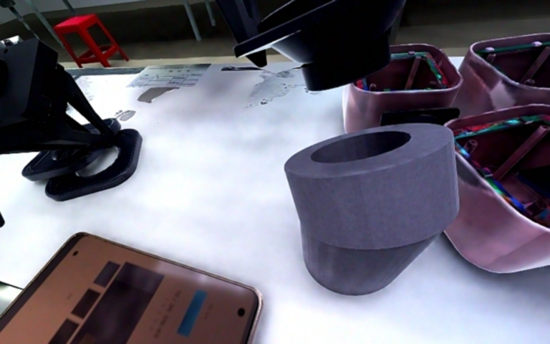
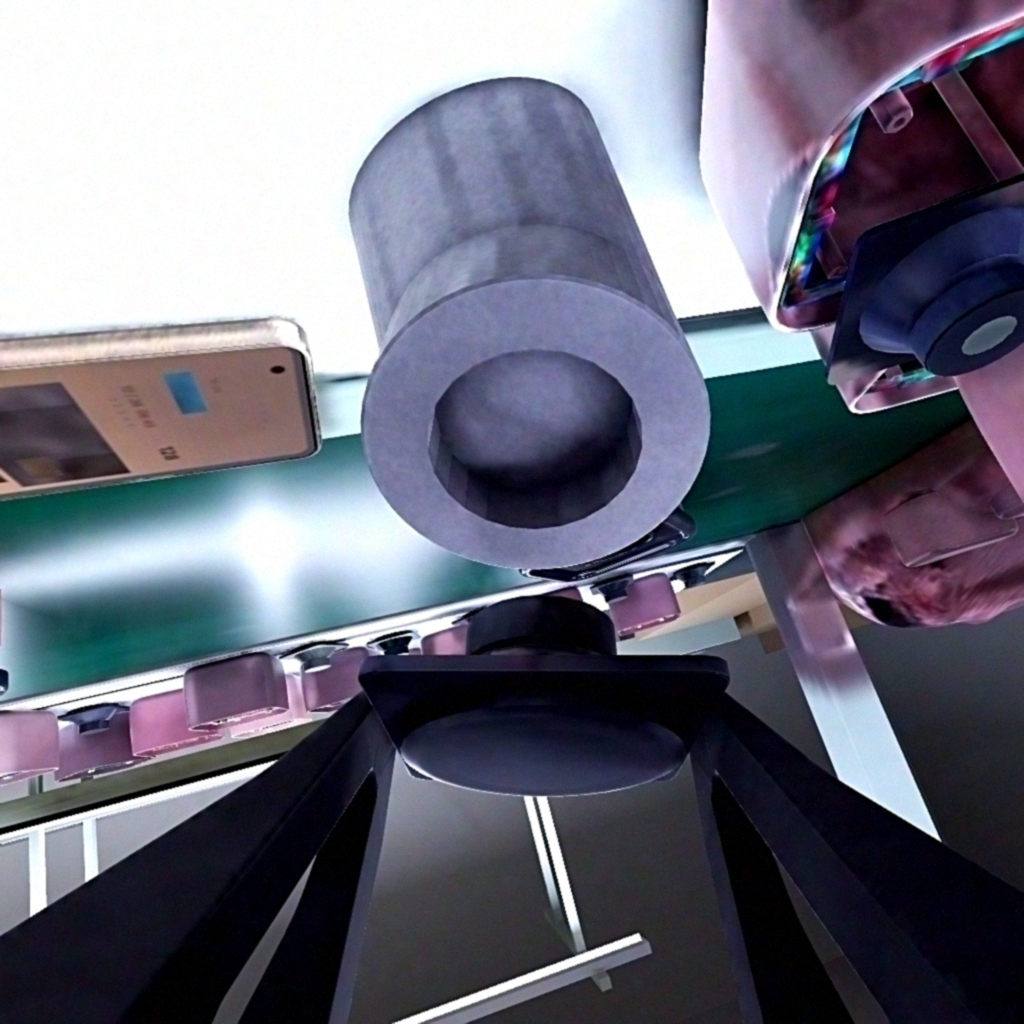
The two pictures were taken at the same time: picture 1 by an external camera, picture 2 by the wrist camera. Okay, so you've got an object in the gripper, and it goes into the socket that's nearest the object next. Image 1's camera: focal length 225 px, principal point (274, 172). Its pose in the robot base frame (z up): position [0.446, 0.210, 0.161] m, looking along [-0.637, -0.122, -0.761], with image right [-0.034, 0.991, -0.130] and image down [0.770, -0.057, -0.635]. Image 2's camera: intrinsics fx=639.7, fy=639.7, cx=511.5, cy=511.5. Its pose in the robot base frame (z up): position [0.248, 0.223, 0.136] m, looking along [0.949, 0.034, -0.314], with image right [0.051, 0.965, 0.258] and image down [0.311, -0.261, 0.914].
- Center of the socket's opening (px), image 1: (356, 145)
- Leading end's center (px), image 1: (346, 76)
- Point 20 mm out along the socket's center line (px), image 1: (347, 102)
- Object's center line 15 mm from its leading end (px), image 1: (336, 27)
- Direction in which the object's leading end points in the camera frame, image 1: [0.35, 0.83, 0.44]
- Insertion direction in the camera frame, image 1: [0.29, 0.92, 0.27]
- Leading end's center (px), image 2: (540, 630)
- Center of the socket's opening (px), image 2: (534, 448)
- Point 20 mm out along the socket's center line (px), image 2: (536, 511)
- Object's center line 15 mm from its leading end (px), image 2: (541, 708)
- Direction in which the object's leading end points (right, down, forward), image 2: [0.02, -0.79, 0.62]
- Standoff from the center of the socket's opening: 30.1 mm
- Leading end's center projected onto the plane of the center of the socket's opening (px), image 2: (537, 525)
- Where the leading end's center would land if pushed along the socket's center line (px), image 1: (362, 158)
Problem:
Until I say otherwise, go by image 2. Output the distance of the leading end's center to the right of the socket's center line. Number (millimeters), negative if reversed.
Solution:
+0.1
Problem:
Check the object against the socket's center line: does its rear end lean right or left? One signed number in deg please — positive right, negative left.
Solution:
-1
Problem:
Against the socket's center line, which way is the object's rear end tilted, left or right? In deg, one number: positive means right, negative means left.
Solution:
-1
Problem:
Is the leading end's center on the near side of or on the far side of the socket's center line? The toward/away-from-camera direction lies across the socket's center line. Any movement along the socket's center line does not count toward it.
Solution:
Far side
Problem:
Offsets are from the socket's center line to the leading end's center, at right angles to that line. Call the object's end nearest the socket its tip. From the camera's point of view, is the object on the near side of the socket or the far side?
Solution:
The far side.
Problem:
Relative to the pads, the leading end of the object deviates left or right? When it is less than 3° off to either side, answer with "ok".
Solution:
ok
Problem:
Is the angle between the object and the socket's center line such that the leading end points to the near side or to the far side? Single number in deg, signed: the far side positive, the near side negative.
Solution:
-12
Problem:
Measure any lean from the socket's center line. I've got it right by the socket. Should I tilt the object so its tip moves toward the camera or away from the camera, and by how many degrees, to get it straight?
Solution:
Tip away from the camera, 12°
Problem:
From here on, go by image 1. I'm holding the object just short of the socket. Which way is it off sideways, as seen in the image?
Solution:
Right.
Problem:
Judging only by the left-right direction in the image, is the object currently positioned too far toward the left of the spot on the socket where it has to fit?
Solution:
No
